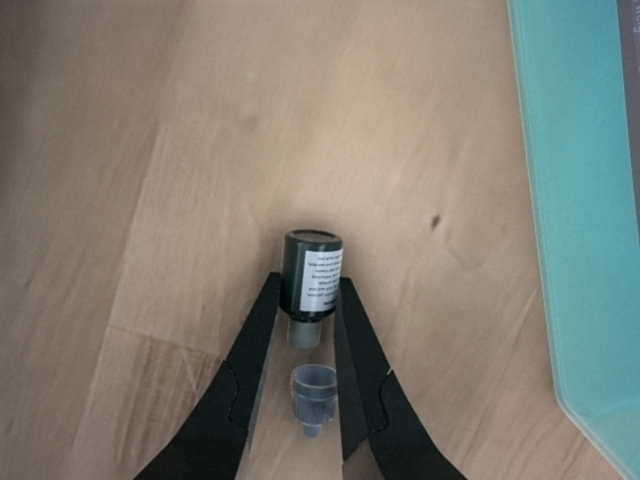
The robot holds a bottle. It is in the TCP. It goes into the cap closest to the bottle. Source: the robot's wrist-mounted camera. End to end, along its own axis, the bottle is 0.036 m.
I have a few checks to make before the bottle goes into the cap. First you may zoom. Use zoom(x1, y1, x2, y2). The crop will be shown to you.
zoom(180, 190, 390, 400)
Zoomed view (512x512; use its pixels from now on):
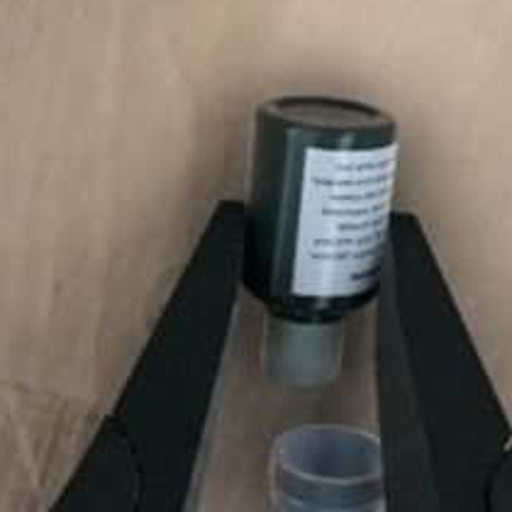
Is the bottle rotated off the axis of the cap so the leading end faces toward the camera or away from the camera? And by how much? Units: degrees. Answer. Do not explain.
away, 4°
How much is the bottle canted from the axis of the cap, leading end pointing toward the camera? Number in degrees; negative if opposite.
-4
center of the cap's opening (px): [333, 452]
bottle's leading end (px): [300, 366]
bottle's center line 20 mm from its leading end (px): [314, 228]
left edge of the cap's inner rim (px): [280, 447]
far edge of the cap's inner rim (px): [334, 428]
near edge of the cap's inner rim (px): [331, 478]
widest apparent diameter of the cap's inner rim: 105 px
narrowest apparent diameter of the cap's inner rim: 50 px
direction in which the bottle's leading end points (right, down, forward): [-0.10, 0.96, 0.24]
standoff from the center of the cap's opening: 12 mm
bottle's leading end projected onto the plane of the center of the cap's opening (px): [293, 449]
